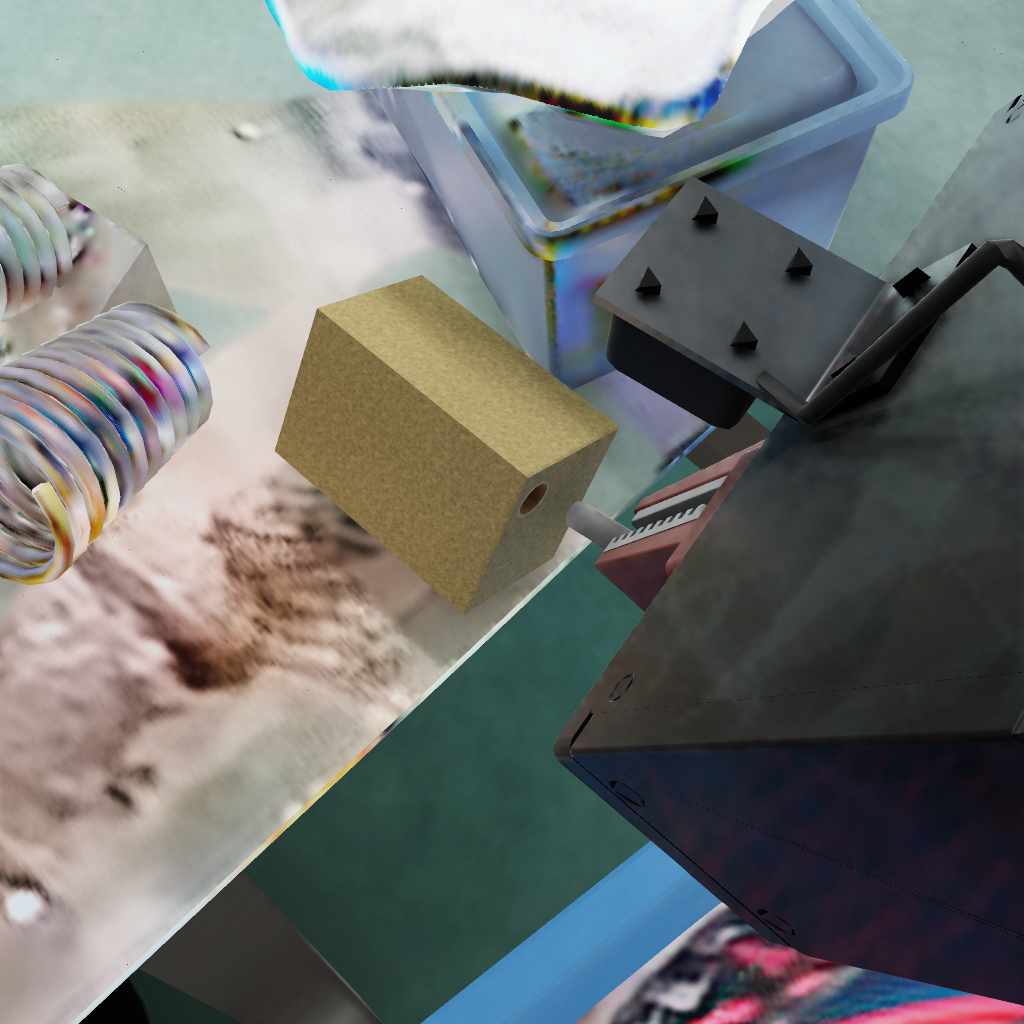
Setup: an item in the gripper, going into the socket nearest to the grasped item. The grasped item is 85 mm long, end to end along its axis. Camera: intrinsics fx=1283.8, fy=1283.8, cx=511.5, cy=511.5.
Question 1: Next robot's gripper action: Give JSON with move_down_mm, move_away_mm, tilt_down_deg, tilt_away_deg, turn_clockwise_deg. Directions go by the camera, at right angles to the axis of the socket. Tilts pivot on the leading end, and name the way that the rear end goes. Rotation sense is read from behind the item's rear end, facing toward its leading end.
{"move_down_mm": 3.1, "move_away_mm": -6.7, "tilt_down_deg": 8, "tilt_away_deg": -6, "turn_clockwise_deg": 0}
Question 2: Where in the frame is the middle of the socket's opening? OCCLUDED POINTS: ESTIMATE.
(533, 499)
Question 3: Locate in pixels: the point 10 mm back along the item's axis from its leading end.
(608, 533)
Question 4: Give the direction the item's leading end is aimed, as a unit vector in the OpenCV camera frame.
[-0.83, -0.51, 0.22]
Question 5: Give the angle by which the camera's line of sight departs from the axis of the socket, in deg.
72
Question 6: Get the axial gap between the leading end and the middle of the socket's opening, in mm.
5.9
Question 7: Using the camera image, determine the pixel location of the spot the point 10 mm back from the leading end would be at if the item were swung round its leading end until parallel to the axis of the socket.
(604, 538)
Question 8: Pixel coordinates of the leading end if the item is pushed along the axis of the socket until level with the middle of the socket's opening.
(549, 494)
